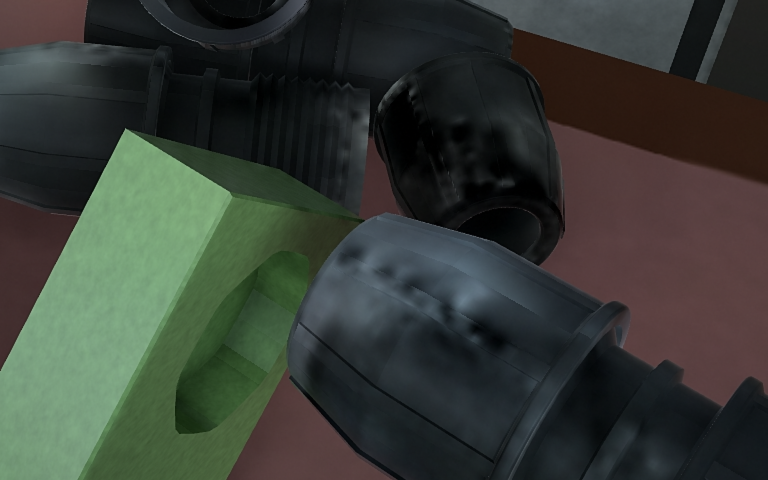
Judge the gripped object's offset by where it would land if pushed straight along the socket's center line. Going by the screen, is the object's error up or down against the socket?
The error is up on the screen.

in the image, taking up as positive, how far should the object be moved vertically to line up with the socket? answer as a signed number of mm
-17 mm

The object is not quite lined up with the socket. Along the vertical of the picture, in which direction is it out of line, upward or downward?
Upward

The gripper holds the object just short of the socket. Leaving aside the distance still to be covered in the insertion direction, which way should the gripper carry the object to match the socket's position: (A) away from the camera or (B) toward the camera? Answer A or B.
A

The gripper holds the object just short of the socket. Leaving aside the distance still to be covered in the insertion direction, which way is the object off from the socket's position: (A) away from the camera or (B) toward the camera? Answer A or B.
B
